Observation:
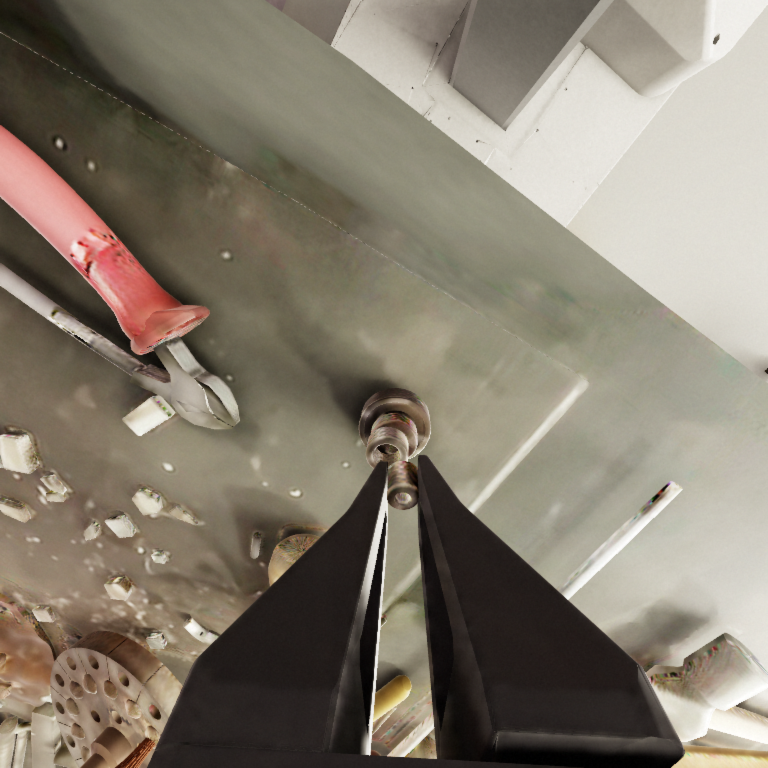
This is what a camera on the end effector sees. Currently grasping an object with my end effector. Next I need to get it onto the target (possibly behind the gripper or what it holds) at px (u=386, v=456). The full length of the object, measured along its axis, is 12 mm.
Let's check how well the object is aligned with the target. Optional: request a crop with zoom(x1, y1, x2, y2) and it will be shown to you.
zoom(320, 380, 460, 520)
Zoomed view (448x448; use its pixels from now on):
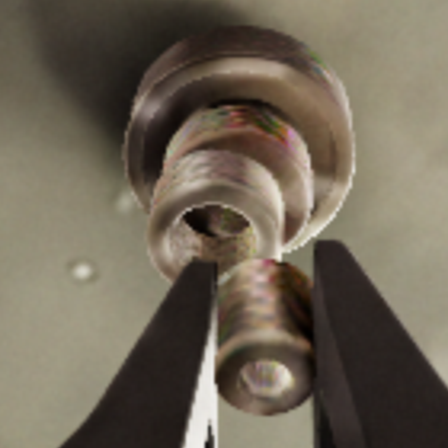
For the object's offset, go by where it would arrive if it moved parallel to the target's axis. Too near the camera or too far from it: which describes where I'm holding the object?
Too far from it.
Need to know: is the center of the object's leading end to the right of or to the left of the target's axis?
Right
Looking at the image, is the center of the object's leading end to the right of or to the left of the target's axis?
Right
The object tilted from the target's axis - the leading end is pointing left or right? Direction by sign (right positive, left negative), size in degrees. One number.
-1
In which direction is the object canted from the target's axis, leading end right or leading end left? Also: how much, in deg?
Left, 1°
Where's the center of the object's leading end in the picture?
[264, 293]
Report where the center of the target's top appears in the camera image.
[213, 245]
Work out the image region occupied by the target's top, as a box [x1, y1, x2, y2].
[144, 185, 282, 302]
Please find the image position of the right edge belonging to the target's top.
[283, 249]
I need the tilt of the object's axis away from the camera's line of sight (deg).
43°
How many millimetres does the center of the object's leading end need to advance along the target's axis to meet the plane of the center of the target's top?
6.2 mm
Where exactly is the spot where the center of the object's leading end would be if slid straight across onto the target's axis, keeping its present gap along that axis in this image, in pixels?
[211, 277]
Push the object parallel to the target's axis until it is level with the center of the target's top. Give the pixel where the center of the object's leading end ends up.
[265, 260]
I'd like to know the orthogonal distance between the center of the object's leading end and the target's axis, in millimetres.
6.2 mm
